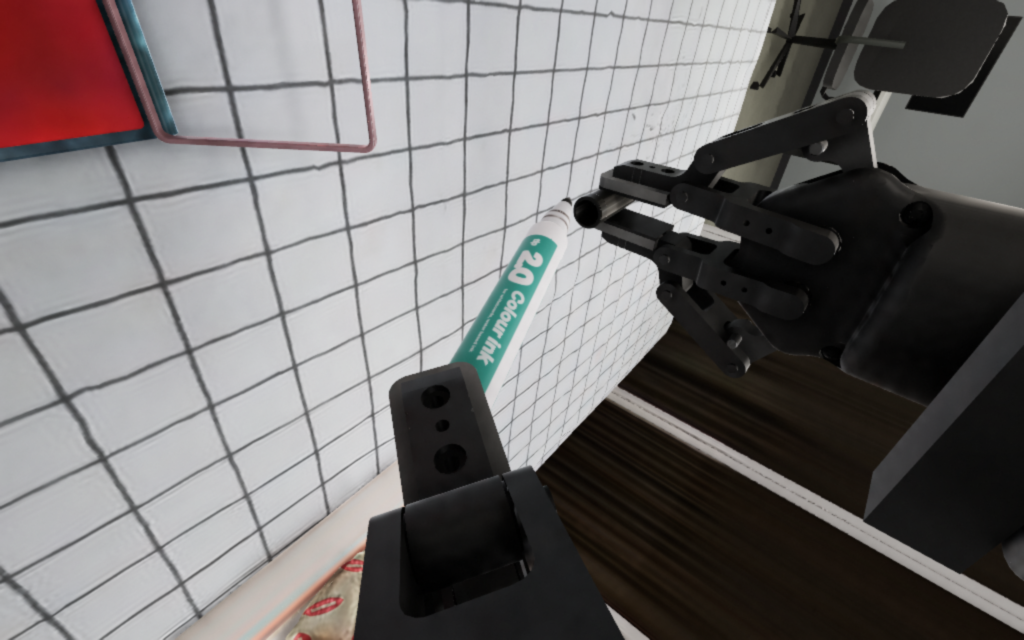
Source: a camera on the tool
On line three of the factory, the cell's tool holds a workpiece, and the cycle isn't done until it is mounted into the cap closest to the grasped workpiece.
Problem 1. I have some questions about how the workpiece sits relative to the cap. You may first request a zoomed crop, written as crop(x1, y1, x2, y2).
crop(500, 100, 640, 240)
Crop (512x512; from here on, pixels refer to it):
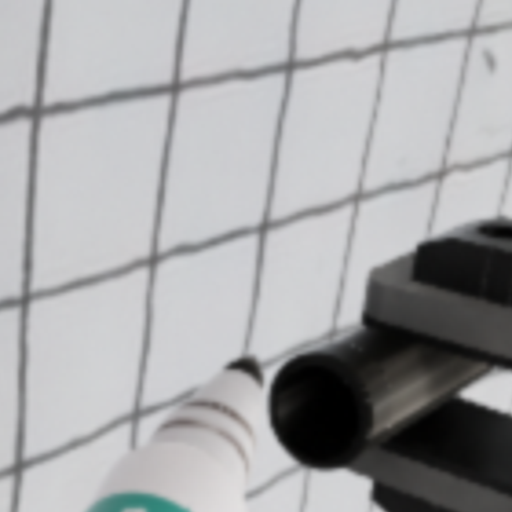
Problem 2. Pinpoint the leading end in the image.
(252,361)
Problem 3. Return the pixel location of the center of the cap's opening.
(316,413)
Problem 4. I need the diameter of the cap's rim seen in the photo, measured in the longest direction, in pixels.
97 px
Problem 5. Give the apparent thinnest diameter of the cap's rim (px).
80 px
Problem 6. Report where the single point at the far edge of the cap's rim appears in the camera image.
(280,431)
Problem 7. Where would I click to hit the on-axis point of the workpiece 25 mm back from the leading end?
(191,475)
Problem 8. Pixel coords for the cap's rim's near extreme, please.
(353,395)
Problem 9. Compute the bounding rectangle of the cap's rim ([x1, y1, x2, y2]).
[275, 366, 358, 460]
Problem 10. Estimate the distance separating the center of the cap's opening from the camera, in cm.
23.4 cm
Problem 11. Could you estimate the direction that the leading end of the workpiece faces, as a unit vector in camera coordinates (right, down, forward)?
[0.34, -0.67, 0.66]
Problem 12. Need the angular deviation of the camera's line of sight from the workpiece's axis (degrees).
33°
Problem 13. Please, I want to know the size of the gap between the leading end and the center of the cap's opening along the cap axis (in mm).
24.7 mm
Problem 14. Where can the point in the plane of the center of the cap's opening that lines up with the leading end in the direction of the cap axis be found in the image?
(358,310)
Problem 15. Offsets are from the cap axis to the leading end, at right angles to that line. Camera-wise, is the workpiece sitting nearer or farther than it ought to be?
nearer
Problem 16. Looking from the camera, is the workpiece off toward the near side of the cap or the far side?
Near side
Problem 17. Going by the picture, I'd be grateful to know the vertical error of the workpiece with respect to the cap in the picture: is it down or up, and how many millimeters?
Up, 9.4 mm
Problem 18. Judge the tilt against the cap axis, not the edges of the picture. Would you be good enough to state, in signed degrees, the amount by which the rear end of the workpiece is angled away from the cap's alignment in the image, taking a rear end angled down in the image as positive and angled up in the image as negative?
+20°
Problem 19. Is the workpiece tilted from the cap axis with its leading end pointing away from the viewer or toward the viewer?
away
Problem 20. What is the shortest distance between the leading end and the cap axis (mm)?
15.5 mm
